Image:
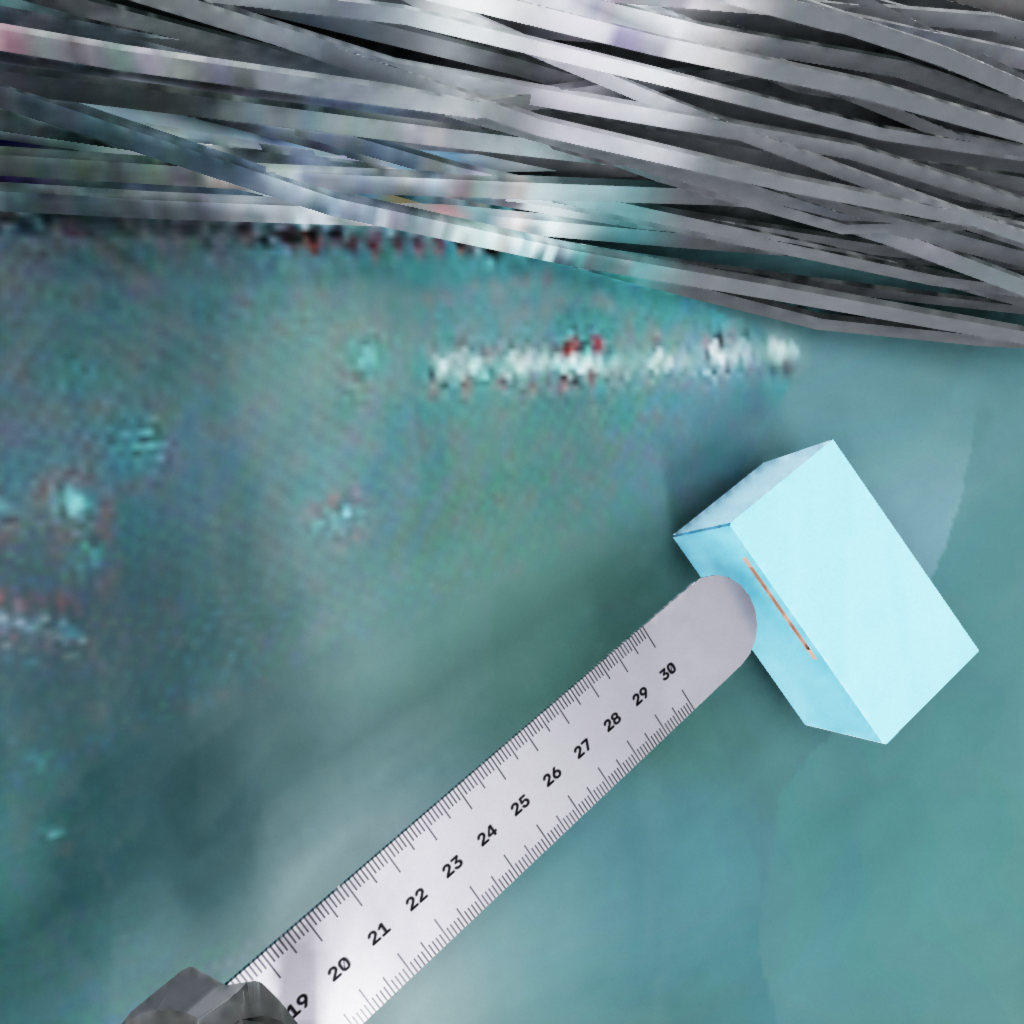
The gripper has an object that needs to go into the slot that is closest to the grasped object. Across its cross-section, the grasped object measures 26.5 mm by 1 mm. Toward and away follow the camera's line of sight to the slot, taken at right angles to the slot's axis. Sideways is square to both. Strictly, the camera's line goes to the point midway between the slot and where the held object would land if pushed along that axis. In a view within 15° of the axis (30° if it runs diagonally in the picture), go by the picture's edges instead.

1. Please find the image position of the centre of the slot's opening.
(779, 608)
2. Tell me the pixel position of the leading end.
(748, 595)
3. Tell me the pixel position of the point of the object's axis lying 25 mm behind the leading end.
(685, 652)
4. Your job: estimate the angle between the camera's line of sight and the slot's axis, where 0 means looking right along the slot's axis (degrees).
64
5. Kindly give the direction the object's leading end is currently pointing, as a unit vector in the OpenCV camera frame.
[0.76, -0.55, 0.35]
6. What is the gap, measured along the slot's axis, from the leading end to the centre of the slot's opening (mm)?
3.1
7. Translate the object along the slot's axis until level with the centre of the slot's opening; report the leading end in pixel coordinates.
(756, 588)
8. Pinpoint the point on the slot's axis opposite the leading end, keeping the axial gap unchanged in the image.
(771, 615)
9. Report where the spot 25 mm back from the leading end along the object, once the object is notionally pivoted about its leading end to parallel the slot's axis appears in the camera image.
(682, 652)
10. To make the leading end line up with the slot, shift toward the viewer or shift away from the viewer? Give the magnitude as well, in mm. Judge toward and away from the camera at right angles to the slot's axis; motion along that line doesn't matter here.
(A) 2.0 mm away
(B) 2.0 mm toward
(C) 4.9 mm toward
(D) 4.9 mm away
B
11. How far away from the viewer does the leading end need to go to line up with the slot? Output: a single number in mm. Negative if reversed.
-2.0
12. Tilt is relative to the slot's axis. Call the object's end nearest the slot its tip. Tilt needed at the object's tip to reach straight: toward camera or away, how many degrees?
Toward, 5°
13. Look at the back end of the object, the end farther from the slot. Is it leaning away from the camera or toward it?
Toward it
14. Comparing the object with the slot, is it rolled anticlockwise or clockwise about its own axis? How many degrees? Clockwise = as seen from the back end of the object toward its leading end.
7 degrees clockwise
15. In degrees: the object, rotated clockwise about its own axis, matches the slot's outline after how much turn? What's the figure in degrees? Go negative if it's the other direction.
-7
